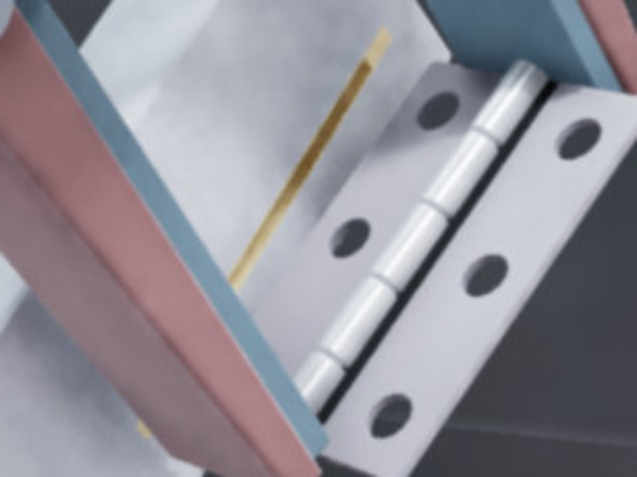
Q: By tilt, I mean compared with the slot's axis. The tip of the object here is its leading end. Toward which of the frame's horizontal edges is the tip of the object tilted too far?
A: Toward the top edge
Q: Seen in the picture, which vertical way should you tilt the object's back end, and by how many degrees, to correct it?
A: Up, 8°
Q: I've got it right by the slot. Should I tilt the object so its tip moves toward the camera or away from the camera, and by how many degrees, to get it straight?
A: Tip toward the camera, 8°
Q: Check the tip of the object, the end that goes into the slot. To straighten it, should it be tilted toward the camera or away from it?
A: Toward the camera
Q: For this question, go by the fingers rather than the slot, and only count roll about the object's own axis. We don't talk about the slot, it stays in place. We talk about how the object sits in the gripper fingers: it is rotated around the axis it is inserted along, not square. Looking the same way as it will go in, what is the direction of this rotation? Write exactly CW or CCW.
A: CCW
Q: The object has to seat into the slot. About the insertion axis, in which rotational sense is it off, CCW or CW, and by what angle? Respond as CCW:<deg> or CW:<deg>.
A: CCW:4
